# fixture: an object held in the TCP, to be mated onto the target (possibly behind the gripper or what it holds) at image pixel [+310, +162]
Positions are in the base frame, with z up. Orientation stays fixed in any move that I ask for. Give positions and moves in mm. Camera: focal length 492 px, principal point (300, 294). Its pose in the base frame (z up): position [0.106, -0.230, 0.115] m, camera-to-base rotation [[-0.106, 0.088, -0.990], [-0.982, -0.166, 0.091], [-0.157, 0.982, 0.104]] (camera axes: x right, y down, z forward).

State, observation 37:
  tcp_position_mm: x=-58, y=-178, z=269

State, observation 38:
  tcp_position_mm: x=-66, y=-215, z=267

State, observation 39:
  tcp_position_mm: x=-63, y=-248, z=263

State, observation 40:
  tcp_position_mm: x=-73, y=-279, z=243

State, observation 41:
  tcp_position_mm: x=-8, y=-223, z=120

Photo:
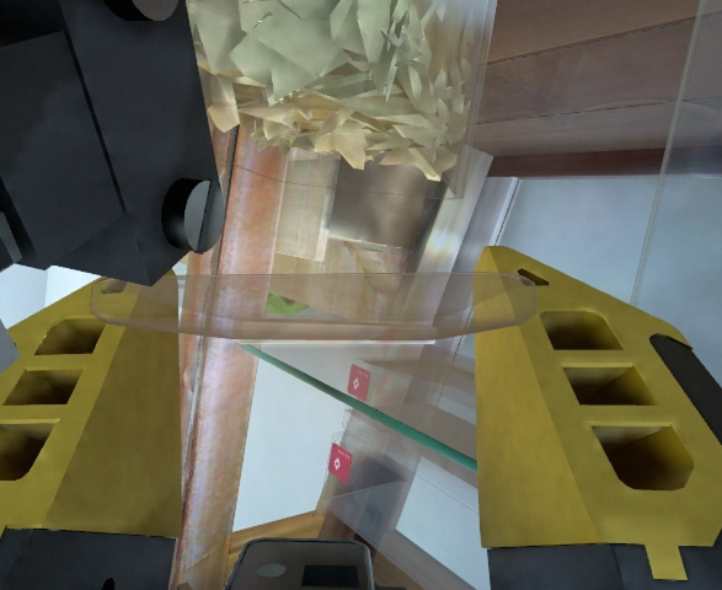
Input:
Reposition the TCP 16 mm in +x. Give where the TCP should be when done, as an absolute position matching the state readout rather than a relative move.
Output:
x=8, y=-223, z=120
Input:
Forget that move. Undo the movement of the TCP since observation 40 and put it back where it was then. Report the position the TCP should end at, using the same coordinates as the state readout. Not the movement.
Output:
x=-73, y=-279, z=243
